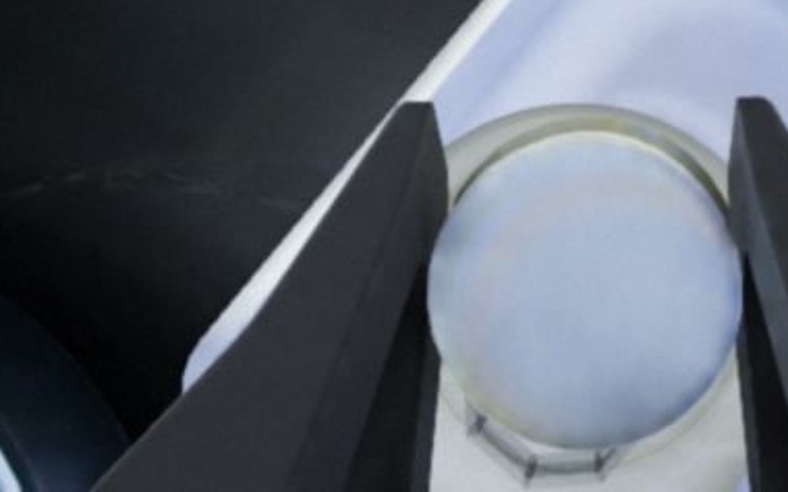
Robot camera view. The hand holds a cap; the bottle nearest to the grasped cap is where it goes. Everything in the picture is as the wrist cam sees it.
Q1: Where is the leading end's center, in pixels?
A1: (590, 266)

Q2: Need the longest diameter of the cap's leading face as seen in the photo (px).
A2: 302 px

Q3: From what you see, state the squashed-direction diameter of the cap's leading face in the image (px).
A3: 296 px

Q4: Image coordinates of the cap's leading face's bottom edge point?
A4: (589, 418)

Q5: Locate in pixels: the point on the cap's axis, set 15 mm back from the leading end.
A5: (586, 289)

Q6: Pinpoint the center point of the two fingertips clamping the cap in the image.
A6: (586, 136)

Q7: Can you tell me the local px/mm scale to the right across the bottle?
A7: 7.9

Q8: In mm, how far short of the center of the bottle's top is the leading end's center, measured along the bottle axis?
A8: Hard to tell when looking along the axis: probably 20 to 36 mm. A side view would help.

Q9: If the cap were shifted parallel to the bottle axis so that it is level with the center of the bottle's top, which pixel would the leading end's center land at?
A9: (592, 260)

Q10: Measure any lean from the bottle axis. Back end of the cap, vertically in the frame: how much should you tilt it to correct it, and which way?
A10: 6°, up

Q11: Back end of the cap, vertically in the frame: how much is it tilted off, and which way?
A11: 6°, down

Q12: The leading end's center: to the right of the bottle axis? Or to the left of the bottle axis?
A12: right

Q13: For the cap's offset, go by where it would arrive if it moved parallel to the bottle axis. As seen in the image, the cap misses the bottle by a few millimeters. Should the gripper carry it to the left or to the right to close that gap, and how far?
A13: To the left, 4.2 mm

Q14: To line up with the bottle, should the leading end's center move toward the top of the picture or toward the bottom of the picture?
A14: down
